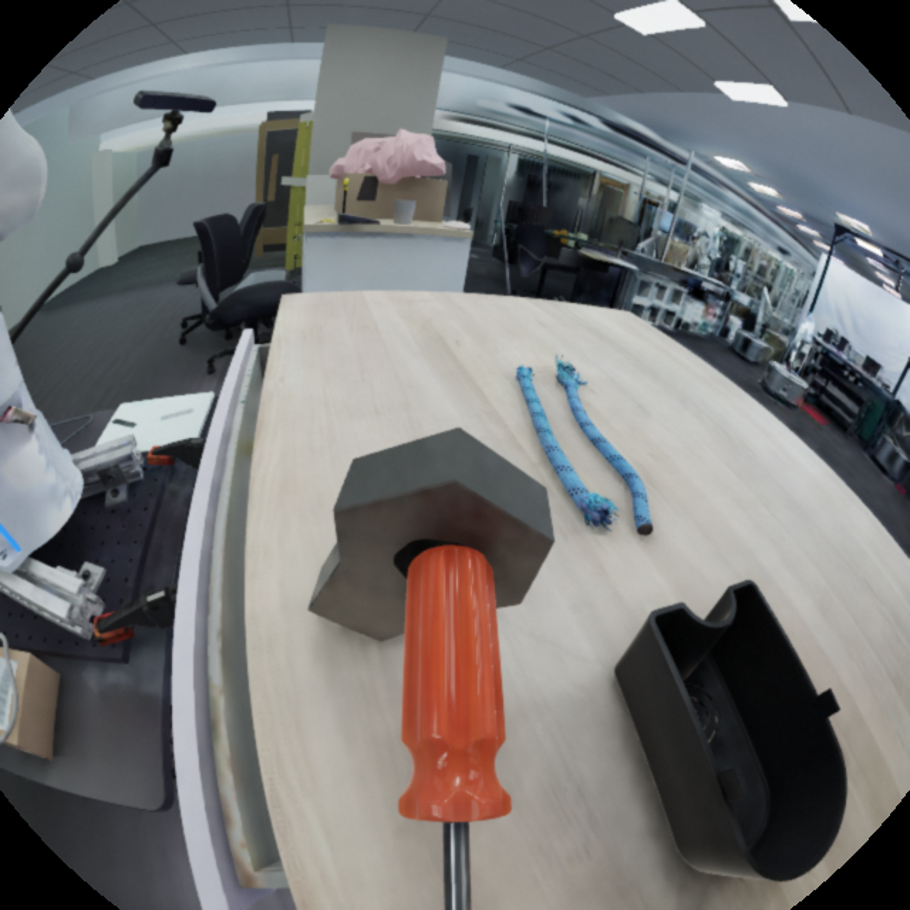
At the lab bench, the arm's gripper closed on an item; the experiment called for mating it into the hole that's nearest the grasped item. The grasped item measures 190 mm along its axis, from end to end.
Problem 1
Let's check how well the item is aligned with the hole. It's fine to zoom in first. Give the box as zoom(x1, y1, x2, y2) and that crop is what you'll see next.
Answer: zoom(320, 460, 750, 890)
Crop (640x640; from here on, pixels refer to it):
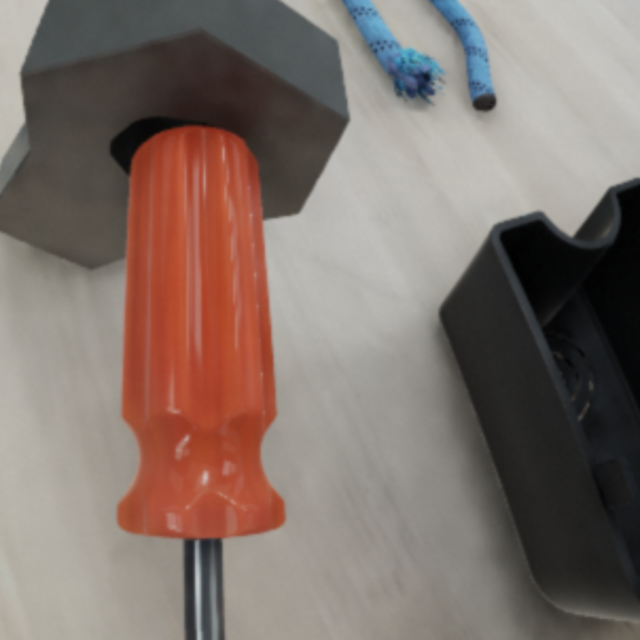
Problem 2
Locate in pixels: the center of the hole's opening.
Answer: [175, 157]
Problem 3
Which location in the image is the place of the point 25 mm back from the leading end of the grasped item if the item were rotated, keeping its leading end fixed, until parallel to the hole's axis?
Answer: [186, 244]
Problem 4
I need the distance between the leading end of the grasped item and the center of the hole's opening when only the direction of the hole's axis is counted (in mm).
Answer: 4.1 mm
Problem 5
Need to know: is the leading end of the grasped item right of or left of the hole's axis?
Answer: right
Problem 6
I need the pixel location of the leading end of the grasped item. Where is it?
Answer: [194, 150]
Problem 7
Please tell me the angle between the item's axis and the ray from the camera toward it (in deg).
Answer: 59°
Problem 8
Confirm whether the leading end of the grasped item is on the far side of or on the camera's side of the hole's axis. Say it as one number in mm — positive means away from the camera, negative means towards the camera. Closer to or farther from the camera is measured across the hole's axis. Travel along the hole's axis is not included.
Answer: -9.4
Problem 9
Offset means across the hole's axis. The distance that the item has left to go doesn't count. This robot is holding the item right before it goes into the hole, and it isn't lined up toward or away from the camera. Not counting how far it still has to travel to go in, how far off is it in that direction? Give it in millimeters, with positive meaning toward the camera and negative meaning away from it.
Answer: +9.4 mm
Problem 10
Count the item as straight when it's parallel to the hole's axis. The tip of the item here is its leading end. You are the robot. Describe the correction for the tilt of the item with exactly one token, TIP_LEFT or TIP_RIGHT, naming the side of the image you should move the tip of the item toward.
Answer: TIP_RIGHT
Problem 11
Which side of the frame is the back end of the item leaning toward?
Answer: Right
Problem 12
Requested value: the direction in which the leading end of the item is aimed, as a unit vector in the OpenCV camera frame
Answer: [-0.02, -0.68, 0.73]
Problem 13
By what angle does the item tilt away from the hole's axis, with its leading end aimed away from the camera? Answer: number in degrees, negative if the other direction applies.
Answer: -4
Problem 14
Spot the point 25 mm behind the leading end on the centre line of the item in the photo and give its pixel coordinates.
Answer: [195, 248]
